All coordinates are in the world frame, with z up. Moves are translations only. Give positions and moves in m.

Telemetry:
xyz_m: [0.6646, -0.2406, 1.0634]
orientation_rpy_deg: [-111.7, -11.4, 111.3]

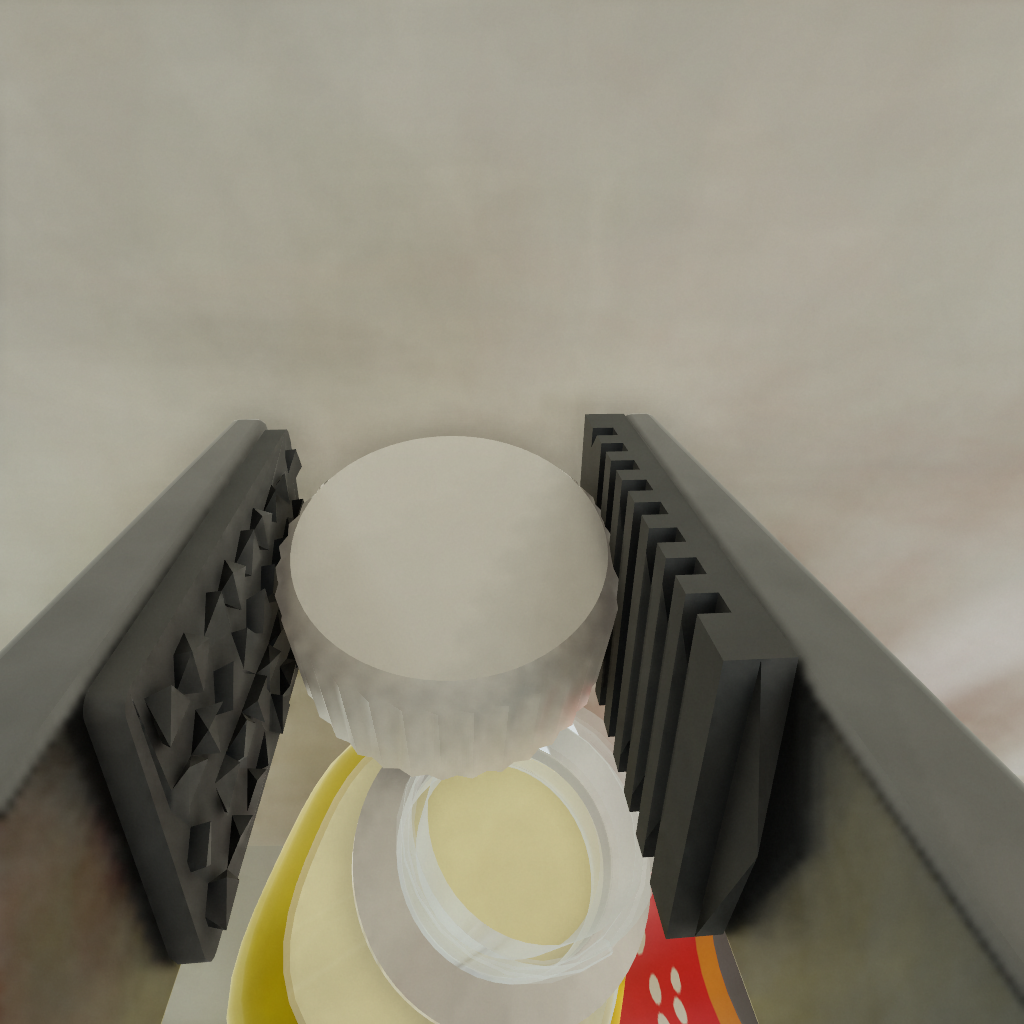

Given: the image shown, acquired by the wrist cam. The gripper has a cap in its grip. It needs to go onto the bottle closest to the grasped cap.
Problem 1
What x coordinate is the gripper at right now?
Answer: 0.6646
